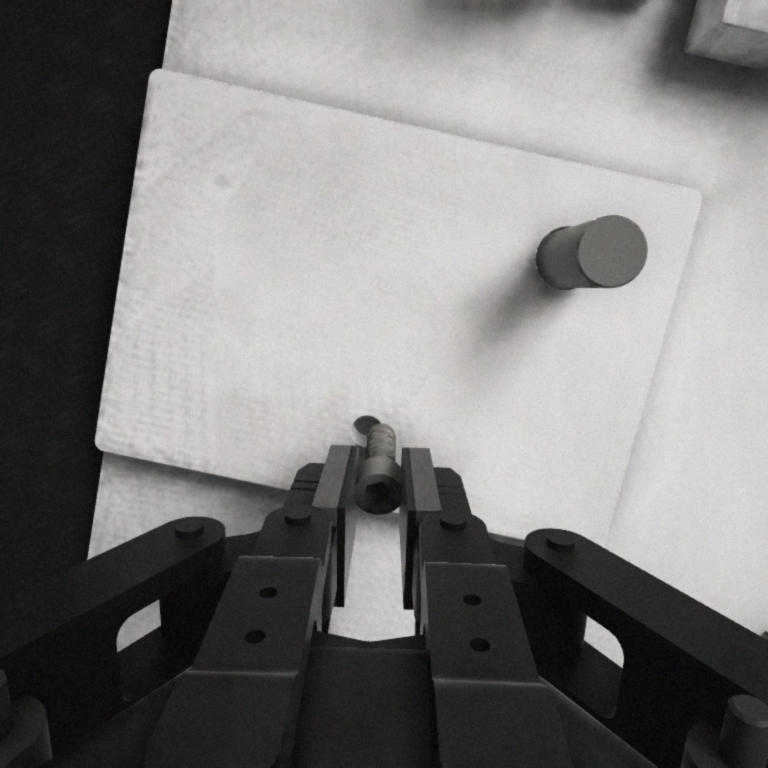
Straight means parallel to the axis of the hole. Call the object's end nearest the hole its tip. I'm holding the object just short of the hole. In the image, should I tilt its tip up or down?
Down
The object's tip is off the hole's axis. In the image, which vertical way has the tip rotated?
Up
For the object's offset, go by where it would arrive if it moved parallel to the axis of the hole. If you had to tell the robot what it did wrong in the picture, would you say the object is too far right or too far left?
I'd say it's too far right.
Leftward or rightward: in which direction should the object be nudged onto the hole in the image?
Leftward
